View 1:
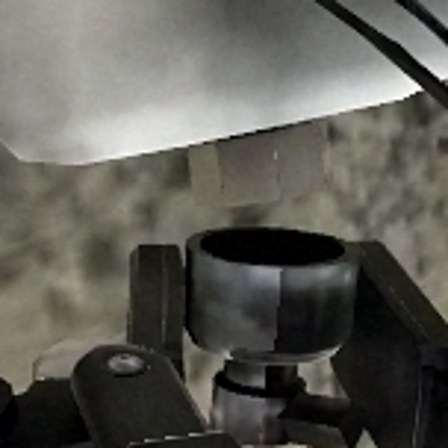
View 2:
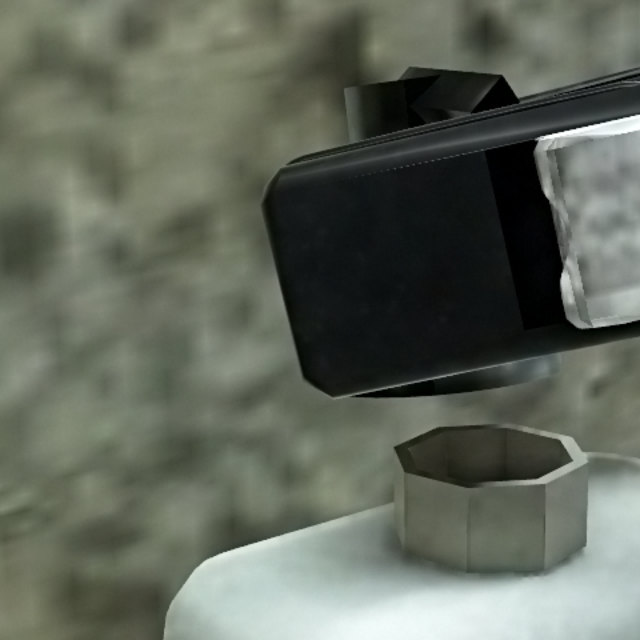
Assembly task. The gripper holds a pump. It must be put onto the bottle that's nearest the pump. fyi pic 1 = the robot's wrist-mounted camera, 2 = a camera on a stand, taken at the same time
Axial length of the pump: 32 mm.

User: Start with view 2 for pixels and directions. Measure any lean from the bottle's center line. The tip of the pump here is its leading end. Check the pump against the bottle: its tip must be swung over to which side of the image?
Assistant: Left

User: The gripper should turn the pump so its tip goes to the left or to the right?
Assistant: So the tip goes to the left.

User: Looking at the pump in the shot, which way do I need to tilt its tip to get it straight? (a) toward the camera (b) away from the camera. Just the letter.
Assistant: b

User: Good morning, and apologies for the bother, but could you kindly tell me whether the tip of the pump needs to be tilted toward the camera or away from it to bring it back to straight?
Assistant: Away

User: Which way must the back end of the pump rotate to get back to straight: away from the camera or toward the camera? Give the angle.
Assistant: Toward the camera, 13°

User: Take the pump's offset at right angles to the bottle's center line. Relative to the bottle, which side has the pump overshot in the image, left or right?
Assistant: Left

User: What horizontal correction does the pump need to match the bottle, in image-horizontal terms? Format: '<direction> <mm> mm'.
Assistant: right 4.6 mm
